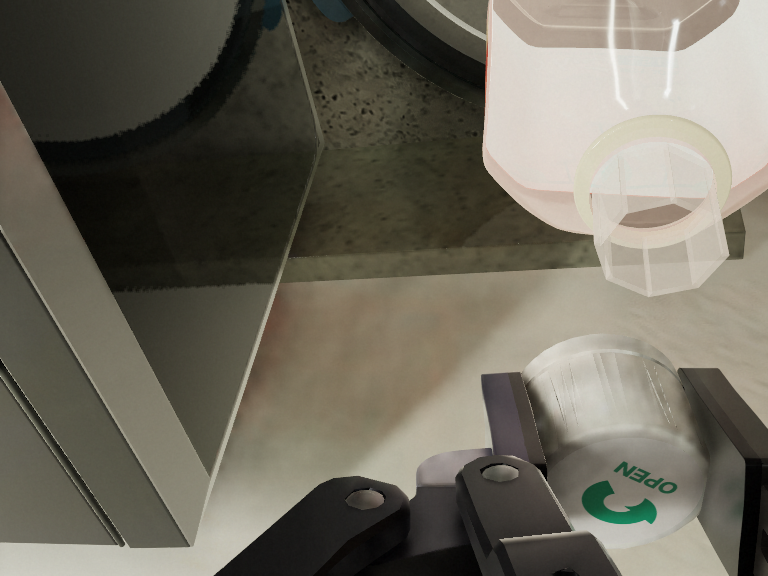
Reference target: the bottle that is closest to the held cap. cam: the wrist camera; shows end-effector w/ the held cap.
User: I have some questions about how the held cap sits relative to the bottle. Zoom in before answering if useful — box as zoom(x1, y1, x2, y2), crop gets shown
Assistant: zoom(328, 100, 768, 540)
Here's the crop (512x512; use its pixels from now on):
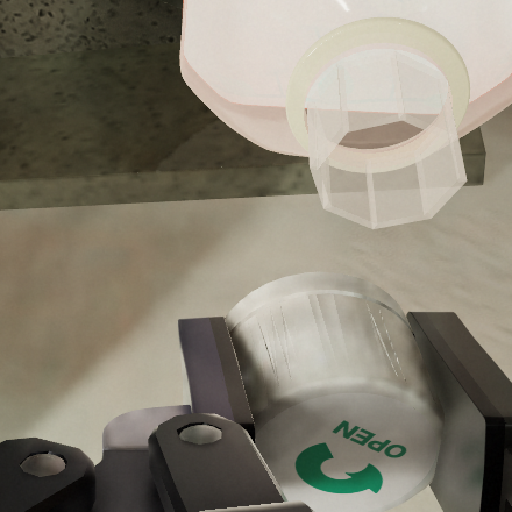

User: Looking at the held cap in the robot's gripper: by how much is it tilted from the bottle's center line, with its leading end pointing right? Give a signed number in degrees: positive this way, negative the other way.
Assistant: -8

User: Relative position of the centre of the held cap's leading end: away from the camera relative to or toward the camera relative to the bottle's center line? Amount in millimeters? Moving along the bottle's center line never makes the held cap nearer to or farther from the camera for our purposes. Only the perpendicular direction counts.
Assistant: 12.3 mm away

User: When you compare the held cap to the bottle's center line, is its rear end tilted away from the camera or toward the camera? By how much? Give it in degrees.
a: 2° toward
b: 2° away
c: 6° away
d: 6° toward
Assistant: d
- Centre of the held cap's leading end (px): (308, 347)
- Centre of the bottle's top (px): (388, 174)
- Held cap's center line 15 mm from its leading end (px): (325, 416)
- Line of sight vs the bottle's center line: 41°
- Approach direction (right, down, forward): [0.14, -0.68, 0.72]
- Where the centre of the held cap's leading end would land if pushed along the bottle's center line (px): (304, 234)
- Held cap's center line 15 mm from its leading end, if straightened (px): (311, 424)
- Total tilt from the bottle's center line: 10°
